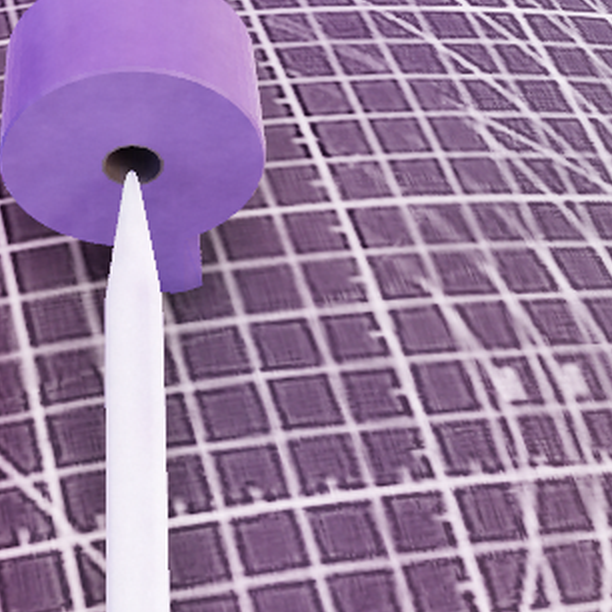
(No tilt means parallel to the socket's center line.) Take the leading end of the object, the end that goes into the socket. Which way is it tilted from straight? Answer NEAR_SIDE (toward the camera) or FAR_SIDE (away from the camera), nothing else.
NEAR_SIDE

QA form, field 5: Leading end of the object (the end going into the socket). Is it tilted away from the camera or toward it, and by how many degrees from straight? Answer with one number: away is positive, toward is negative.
-7°

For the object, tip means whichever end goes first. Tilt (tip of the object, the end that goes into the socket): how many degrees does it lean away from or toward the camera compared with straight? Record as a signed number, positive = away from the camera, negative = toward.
-7°

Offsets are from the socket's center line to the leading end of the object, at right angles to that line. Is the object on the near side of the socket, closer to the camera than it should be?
Yes

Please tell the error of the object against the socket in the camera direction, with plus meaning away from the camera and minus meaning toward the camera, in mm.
-1.6 mm
